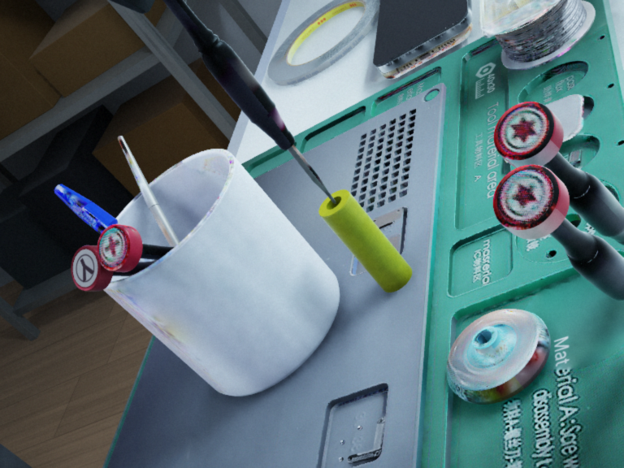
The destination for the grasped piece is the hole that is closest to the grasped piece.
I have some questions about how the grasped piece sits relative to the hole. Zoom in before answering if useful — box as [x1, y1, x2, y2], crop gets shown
[260, 140, 360, 240]
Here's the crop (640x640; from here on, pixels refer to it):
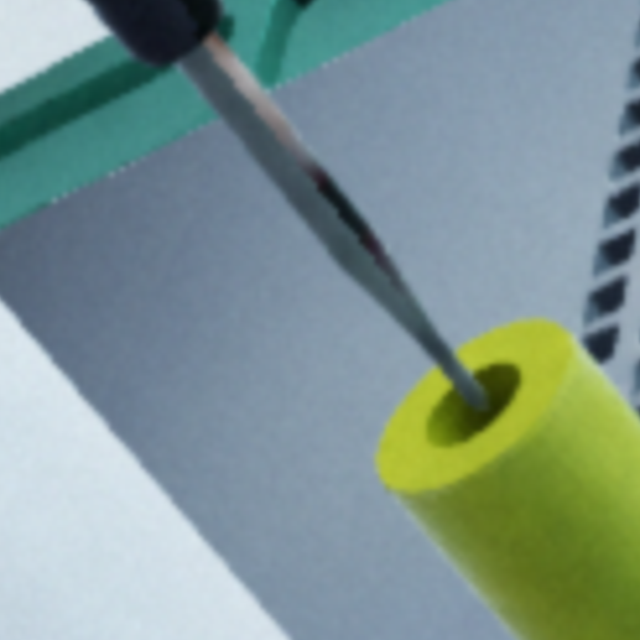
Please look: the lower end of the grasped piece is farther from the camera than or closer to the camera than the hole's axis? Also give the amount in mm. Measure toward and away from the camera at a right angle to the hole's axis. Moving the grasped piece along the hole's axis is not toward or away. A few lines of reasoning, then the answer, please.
Lower end at (486, 410), hole at (473, 404)
Gap along the axis ≈ 1.5 mm
Pushed straight in, it lands at (498, 425)
Its miss has a component of 32.6 px closer to the camera
Scale that way ≈ 6.85 px/mm
Offset = 32.6 / 6.85 = 4.8 mm
Answer: 4.8 mm closer
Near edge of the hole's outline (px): (490, 425)
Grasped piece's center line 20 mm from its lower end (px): (314, 195)
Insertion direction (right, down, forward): [0.58, 0.67, 0.47]
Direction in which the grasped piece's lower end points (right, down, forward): [0.57, 0.69, 0.44]
